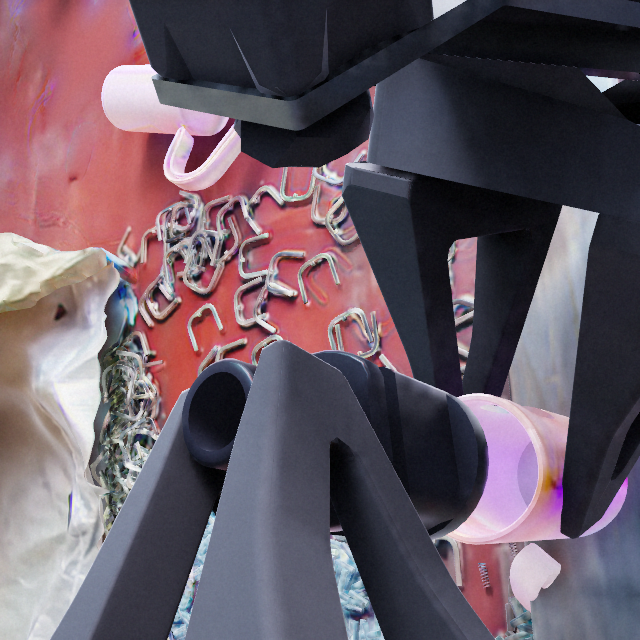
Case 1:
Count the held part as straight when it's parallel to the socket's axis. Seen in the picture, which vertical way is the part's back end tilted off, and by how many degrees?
Up, 4°
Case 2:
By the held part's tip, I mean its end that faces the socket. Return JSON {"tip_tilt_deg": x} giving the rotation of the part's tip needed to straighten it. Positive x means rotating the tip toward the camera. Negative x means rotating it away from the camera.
{"tip_tilt_deg": -2}
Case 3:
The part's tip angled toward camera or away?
toward
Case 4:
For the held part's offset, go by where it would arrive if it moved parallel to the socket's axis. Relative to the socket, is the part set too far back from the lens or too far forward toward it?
Too far forward toward the lens, 2.2 mm.
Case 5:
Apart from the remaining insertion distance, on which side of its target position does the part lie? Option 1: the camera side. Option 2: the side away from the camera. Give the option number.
1
